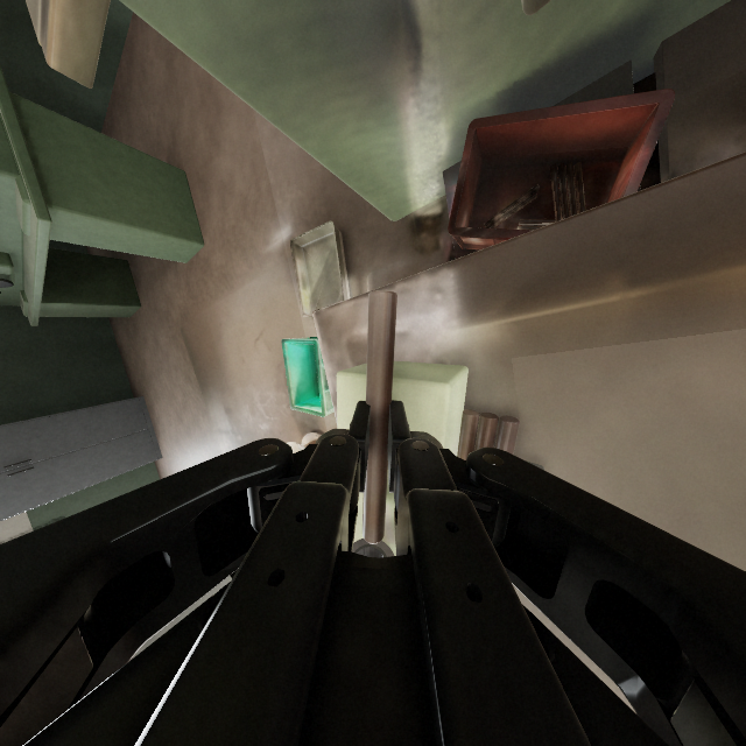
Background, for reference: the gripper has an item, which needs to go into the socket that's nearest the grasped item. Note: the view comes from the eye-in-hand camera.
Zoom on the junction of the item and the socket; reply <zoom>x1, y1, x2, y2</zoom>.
<zoom>300, 450, 460, 610</zoom>
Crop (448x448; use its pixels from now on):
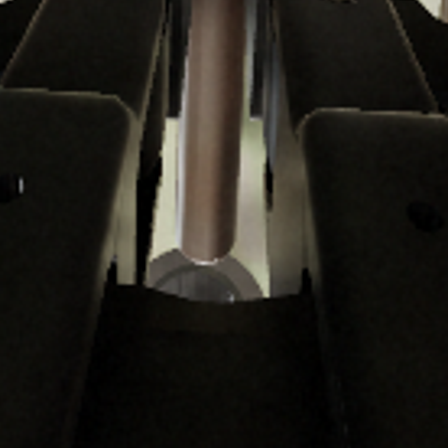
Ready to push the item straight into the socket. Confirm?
Yes. It's lined up and straight, so guide it straight in.
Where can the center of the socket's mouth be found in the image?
(194, 316)
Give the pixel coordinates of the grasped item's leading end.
(205, 236)
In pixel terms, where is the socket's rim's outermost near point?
(192, 366)
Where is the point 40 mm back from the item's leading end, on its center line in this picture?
(212, 54)
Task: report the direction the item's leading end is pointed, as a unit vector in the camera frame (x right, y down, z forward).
[-0.03, 0.98, 0.22]
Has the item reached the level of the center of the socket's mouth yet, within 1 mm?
no
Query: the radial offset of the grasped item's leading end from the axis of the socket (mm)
2.2 mm
